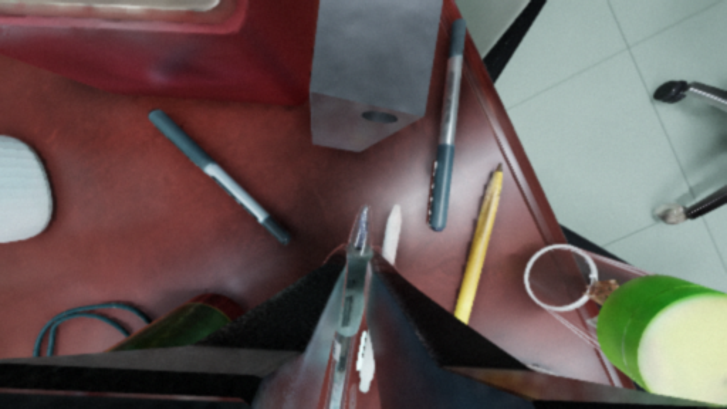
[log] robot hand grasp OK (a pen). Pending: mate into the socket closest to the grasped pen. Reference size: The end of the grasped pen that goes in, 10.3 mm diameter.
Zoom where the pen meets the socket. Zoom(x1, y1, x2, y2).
zoom(270, 90, 530, 350)
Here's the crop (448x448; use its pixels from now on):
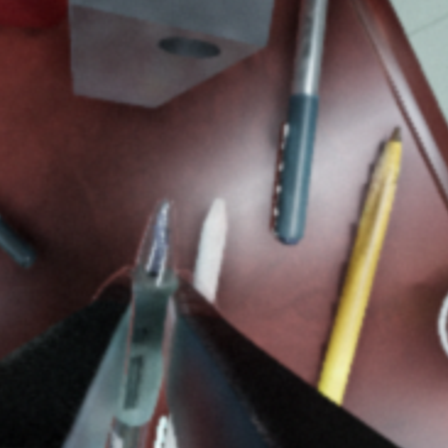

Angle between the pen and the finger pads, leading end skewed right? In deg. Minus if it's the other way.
1

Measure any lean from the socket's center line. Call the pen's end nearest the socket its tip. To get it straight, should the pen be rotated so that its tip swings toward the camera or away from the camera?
Away from the camera

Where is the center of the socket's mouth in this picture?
(189, 48)

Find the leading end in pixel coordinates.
(165, 199)

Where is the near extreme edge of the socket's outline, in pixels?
(190, 38)

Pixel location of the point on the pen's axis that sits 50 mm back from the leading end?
(136, 391)

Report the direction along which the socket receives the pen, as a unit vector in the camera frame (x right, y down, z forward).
[0.14, -0.99, -0.09]

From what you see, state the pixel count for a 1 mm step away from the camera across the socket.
1.6

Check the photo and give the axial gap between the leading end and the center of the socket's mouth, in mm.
29.2 mm

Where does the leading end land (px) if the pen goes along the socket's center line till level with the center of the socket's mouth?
(187, 48)

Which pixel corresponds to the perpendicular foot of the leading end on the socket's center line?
(167, 199)
